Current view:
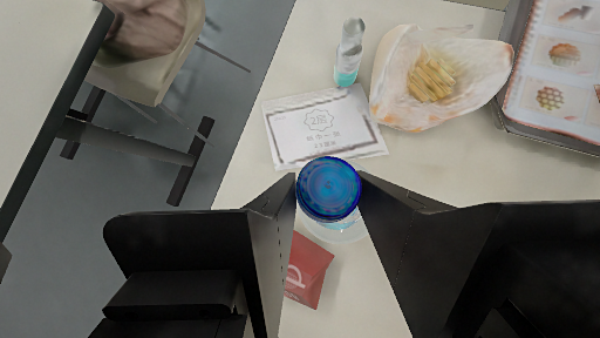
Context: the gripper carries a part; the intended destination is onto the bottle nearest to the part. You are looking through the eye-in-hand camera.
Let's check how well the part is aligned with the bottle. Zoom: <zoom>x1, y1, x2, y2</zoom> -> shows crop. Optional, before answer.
<zoom>280, 130, 400, 250</zoom>
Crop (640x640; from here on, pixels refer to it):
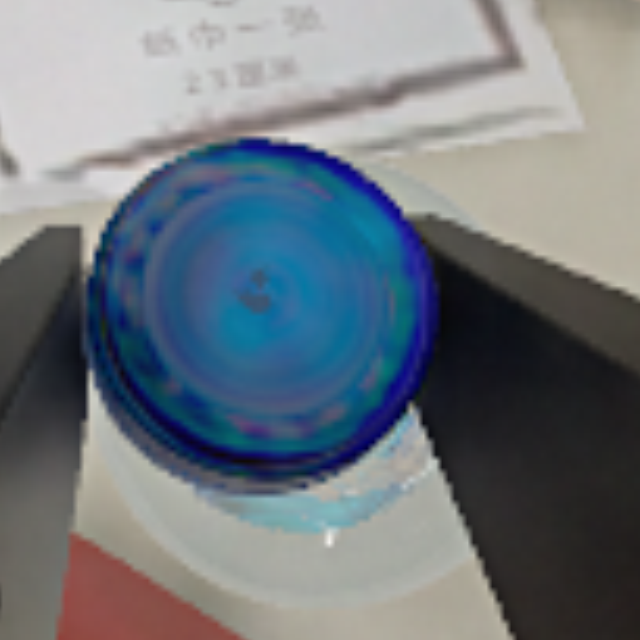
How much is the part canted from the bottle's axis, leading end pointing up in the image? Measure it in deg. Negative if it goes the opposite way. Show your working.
Leading end at (244, 334)
10 mm back along its center line: (256, 310)
If it were straight, that would be at (245, 333)
The difference has a component of 23.0 px up in the image
At about 10.8 px/mm, that's 23.0 / 10.8 = 2.1 mm
Its back end leans asin(2.1 / 10) = 12° that way, so its leading end points down in the image
Answer: -12
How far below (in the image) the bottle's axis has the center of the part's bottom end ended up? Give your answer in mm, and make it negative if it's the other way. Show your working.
Leading end at (244, 334), bottle at (338, 374)
Gap along the axis ≈ 9.6 mm
Pushed straight on, it lands at (243, 334)
Its miss has a component of 39.6 px up in the image
Scale that way ≈ 9.14 px/mm
Offset = 39.6 / 9.14 = 4.3 mm
Answer: -4.3
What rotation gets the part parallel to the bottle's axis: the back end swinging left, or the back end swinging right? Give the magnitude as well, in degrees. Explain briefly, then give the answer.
Leading end at (244, 334)
10 mm back along its center line: (256, 310)
If it were straight, that would be at (245, 333)
The difference has a component of 11.8 px right
At about 10.84 px/mm, that's 11.8 / 10.84 = 1.1 mm
Its back end leans asin(1.1 / 10) = 6° that way, so its leading end points left
Answer: left, 6 degrees
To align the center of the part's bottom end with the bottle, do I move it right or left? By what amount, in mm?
right, 10.3 mm
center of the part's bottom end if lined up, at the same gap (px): (347, 377)
